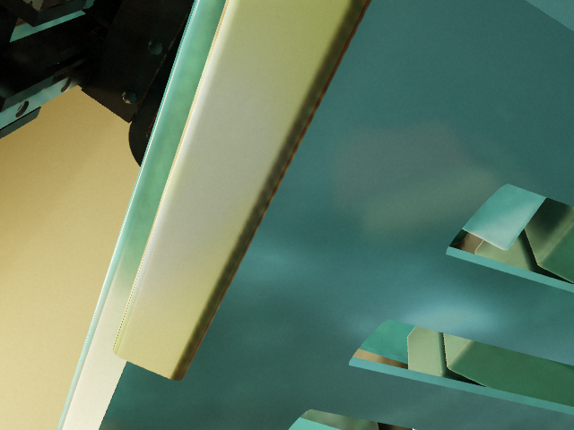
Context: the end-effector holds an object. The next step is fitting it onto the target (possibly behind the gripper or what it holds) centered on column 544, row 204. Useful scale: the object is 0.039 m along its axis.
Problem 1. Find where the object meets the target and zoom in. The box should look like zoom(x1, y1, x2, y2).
zoom(364, 110, 574, 320)
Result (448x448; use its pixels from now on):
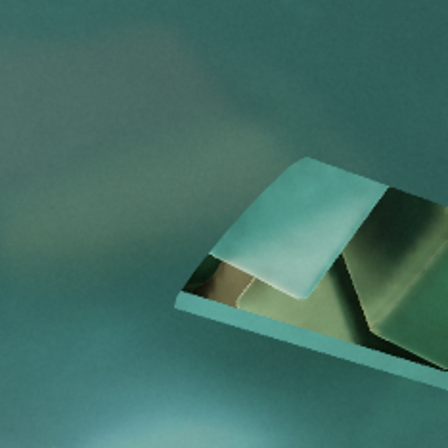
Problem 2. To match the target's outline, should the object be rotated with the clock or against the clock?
with
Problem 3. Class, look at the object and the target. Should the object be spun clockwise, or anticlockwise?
clockwise
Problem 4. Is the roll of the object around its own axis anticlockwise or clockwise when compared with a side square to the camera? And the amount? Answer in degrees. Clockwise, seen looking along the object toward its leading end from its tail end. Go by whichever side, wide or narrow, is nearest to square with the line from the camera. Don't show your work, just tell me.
Clockwise, 11.4°
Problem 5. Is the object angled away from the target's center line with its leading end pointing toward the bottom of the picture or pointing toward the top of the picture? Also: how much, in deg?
Down, 1.0°
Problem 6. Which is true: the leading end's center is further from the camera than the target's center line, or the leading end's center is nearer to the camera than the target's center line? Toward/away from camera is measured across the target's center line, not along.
Further
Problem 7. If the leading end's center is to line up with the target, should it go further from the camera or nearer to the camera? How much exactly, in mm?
Nearer, 3 mm
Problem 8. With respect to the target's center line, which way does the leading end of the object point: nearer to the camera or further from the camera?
Nearer
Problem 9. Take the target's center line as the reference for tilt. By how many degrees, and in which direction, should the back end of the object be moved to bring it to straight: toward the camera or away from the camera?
2.9°, toward the camera
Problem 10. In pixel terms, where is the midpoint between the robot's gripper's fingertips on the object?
(150, 138)
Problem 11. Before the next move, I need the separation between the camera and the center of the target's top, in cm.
17.9 cm
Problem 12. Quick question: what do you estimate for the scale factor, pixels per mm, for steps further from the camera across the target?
3.6
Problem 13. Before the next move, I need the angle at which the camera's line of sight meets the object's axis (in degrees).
69.8°
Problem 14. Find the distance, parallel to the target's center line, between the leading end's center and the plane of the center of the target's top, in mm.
7 mm
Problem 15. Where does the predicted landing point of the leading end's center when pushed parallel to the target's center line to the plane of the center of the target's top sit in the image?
(368, 210)
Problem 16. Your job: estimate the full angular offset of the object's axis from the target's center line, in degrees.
3.0°
